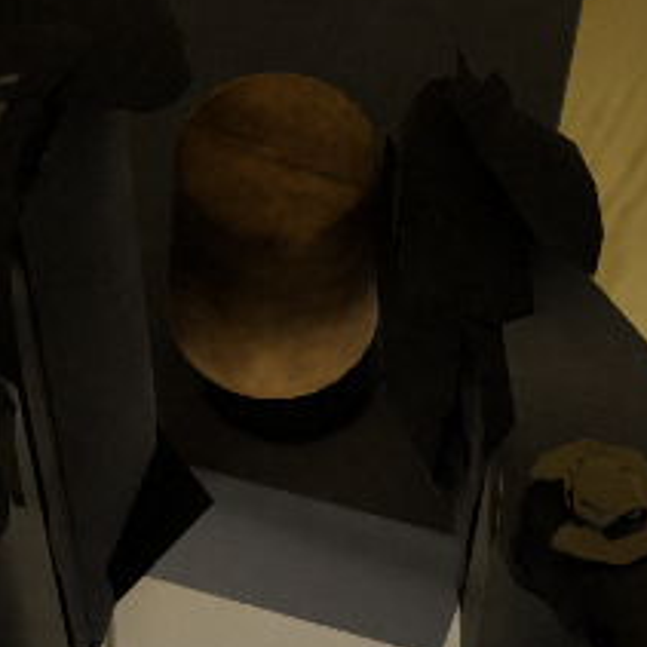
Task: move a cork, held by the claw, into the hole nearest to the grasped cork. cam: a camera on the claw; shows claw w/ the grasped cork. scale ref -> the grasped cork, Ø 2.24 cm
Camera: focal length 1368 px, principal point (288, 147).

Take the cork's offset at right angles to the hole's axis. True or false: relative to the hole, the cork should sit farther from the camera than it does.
True
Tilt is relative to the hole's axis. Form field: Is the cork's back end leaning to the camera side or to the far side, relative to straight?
The back end leans 6.3° to the camera side.
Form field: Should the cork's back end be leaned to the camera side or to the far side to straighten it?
The back end should be leaned 6.3° to the far side.
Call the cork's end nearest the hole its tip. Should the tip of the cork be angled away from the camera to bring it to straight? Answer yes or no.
no
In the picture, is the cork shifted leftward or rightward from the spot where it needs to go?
It's shifted leftward.
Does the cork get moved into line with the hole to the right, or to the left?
right
